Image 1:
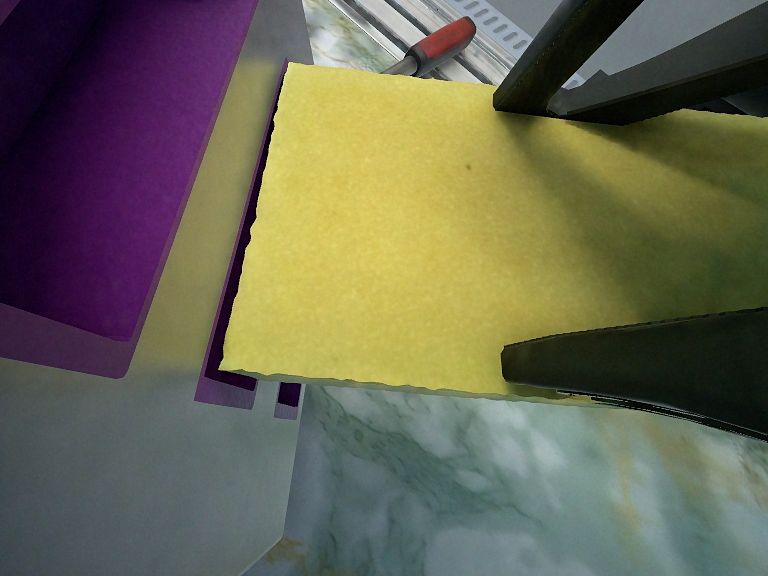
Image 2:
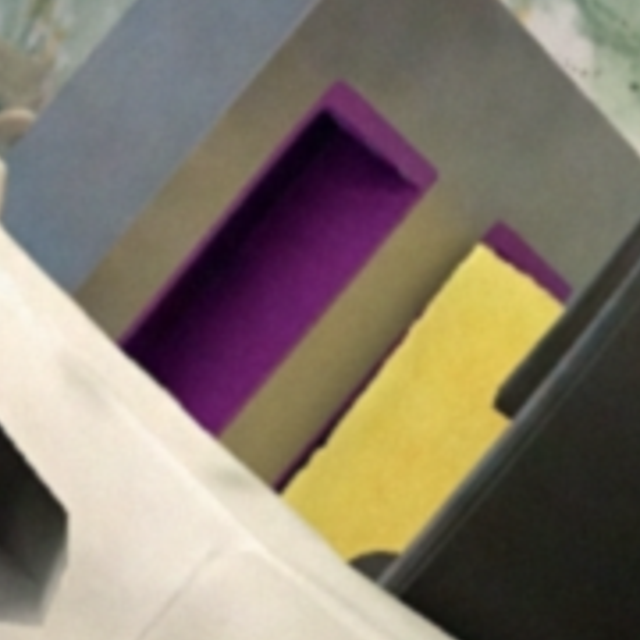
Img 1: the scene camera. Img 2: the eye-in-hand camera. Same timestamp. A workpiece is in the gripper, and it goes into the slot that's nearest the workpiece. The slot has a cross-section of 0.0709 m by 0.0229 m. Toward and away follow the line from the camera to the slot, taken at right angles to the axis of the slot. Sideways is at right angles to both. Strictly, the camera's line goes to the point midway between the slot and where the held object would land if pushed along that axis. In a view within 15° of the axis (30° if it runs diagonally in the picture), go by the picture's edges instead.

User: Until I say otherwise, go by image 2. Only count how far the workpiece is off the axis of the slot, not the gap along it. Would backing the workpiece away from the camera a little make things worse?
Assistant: No

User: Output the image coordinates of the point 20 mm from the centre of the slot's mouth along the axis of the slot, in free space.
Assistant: (450,504)

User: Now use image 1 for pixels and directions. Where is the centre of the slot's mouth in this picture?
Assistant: (269,223)

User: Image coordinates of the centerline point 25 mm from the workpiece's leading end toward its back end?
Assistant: (384,227)

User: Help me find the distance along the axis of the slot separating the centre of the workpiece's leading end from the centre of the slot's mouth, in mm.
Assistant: 0.7 mm

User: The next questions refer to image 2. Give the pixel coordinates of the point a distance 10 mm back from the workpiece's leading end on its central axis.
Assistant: (416,464)

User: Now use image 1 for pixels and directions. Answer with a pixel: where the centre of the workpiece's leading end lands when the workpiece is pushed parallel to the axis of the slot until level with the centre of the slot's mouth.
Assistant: (267,216)

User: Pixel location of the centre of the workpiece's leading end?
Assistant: (270,216)

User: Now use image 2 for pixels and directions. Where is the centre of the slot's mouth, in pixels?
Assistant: (388,433)

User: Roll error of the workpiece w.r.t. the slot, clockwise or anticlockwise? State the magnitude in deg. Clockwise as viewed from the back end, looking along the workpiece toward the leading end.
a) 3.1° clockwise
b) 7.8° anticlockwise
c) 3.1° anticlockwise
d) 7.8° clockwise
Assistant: c

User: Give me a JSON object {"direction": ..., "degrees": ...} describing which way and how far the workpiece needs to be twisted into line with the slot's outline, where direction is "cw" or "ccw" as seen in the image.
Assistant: {"direction": "cw", "degrees": 3.1}

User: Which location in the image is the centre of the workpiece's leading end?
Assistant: (384,428)

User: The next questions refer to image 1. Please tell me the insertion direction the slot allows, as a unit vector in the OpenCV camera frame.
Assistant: [-1.00, -0.06, 0.03]

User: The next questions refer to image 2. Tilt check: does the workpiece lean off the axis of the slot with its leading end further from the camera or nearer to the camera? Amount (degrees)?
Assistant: nearer, 4.0°

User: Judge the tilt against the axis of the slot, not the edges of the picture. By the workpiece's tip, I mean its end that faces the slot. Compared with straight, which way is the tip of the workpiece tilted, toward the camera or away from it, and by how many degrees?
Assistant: Toward the camera, 4.0°

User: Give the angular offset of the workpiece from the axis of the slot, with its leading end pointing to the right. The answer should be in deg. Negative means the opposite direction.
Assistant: -0.9

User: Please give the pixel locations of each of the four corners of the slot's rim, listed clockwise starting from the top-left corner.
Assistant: (486,239), (559,300), (299,598), (207,562)

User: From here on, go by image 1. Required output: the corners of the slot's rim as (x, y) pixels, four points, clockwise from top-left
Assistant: (284,69), (305,144), (253,393), (202,375)

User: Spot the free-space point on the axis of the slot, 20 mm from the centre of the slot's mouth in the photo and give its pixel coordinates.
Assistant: (358,228)

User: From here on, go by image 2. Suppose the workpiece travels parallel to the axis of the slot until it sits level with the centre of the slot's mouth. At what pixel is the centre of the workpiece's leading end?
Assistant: (382,426)
